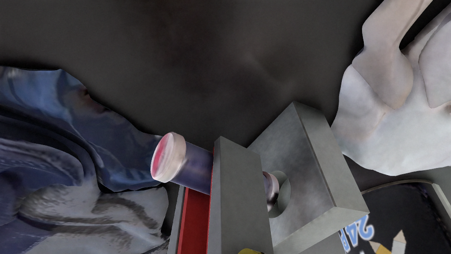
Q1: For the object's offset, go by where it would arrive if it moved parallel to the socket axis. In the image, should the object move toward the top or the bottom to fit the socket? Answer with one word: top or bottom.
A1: top

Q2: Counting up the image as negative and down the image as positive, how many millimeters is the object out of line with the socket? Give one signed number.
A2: +1.1 mm

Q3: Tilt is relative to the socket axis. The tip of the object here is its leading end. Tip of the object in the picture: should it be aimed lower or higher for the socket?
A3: higher

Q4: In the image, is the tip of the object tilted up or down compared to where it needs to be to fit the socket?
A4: down

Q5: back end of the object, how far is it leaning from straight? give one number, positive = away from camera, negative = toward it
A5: -2°

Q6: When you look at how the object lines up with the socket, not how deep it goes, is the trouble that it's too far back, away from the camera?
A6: No

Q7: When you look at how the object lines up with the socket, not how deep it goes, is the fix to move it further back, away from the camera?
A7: Yes

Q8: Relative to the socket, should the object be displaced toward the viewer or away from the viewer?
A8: Away from the viewer
